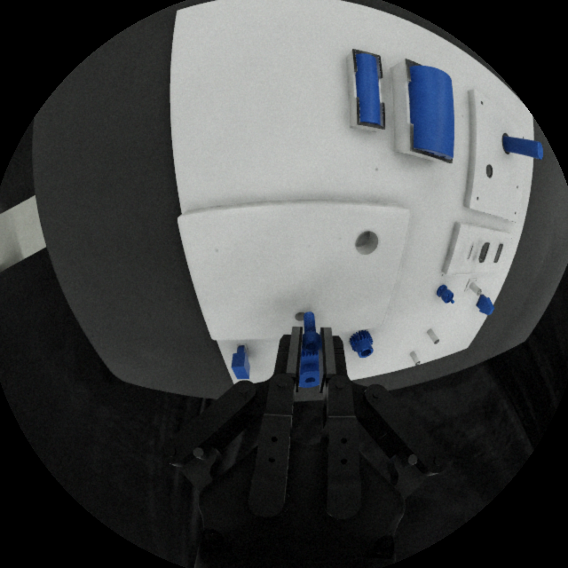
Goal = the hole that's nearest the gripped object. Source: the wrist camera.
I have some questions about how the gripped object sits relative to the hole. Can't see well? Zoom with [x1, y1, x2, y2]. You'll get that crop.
[260, 270, 360, 370]
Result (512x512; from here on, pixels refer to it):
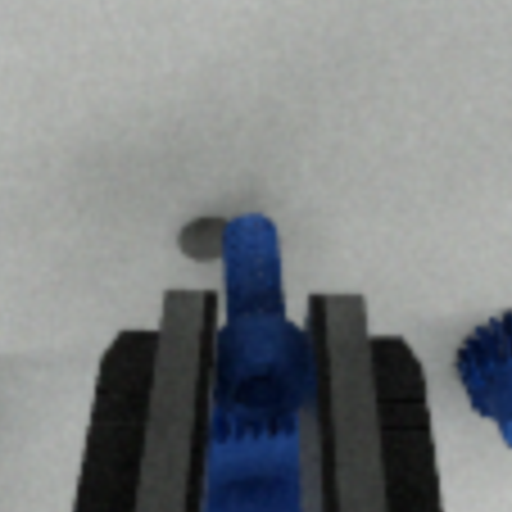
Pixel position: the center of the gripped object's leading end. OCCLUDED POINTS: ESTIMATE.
(250, 233)
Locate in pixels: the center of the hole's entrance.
(208, 239)
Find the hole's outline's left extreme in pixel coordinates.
(179, 245)
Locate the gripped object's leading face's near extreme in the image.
(246, 213)
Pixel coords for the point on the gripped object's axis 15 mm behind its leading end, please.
(255, 312)
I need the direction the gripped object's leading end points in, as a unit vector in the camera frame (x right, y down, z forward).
[0.04, -0.60, 0.80]
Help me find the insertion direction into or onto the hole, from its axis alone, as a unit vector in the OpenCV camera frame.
[-0.06, -0.53, 0.84]
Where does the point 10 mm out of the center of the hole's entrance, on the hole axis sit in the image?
(216, 285)
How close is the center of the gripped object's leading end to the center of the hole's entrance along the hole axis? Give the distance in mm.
4 mm
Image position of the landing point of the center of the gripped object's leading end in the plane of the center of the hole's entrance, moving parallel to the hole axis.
(246, 217)
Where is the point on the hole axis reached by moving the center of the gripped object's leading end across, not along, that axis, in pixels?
(211, 256)
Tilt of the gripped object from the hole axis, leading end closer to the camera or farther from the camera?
closer
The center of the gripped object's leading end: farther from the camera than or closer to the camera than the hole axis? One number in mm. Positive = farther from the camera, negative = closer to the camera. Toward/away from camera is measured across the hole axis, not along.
-3
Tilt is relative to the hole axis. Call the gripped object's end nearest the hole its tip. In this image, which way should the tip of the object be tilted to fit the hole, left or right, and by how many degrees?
Left, 6.4 degrees
